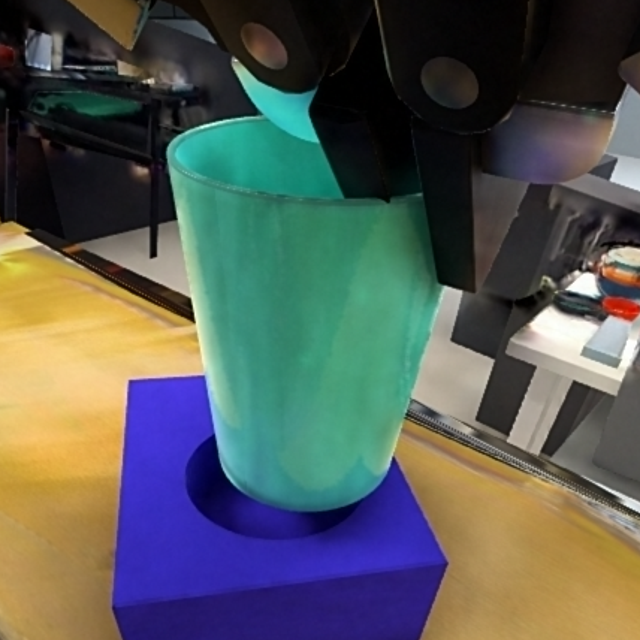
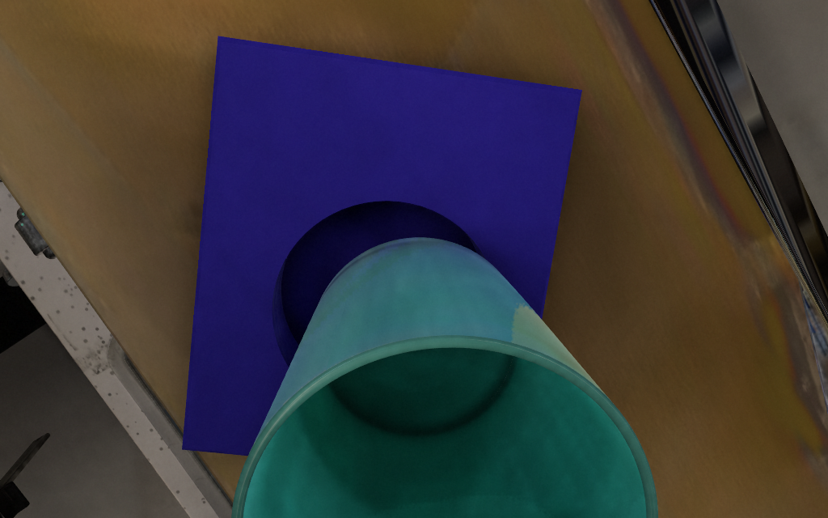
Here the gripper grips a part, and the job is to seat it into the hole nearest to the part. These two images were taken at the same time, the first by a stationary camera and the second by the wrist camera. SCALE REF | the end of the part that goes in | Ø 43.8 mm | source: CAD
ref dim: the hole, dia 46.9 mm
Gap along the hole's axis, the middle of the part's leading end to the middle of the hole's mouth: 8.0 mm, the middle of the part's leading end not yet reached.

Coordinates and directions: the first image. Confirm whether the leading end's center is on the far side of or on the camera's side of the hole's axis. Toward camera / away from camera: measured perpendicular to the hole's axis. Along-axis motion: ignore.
camera's side
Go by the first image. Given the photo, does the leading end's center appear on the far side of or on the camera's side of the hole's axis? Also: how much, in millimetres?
camera's side, 1.1 mm
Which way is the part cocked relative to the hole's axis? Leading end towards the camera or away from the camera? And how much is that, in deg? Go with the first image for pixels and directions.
away, 2.1°
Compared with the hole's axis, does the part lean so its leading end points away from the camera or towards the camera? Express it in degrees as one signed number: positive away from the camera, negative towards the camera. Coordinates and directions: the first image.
2.1
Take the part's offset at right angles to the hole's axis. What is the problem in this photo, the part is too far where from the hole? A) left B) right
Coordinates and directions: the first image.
B
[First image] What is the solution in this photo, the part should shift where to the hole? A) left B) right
A
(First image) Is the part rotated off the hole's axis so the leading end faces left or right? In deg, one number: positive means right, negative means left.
1.0
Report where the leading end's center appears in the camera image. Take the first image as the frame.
[305, 451]
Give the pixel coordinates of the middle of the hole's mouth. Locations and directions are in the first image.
[276, 471]
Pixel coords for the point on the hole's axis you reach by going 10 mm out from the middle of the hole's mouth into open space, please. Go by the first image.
[277, 441]
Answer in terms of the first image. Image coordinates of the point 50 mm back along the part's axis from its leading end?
[314, 243]
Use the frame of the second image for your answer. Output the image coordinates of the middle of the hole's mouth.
[386, 312]
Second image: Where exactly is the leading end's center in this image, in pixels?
[418, 338]
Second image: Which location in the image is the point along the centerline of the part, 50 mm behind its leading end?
[436, 460]
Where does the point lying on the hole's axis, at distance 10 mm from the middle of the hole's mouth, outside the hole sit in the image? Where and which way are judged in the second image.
[387, 325]
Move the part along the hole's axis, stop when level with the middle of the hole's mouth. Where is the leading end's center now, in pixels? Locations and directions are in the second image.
[415, 327]
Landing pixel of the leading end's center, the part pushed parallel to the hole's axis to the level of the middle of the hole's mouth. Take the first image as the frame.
[303, 475]
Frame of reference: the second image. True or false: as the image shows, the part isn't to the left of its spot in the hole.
True
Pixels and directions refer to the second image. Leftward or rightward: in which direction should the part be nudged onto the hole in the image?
Leftward
